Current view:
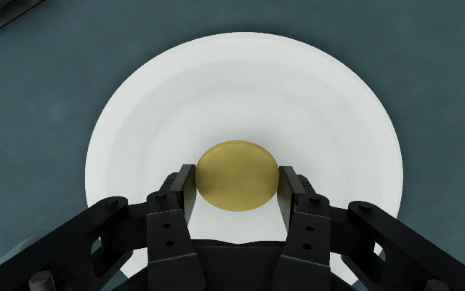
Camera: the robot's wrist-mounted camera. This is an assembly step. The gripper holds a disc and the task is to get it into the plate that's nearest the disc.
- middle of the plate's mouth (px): (243, 203)
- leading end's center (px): (237, 175)
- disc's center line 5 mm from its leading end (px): (237, 180)
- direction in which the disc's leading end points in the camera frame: [0.02, -0.52, 0.85]
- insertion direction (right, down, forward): [0.01, -0.29, 0.96]
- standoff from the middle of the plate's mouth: 7.5 mm
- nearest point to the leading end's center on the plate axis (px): (243, 209)
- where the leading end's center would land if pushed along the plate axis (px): (237, 170)
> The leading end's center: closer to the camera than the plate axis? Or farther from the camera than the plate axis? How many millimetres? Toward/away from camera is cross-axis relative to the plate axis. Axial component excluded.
closer, 22.7 mm
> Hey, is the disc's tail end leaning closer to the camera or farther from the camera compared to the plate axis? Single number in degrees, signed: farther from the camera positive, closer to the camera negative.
15
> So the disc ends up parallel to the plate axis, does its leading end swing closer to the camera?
no
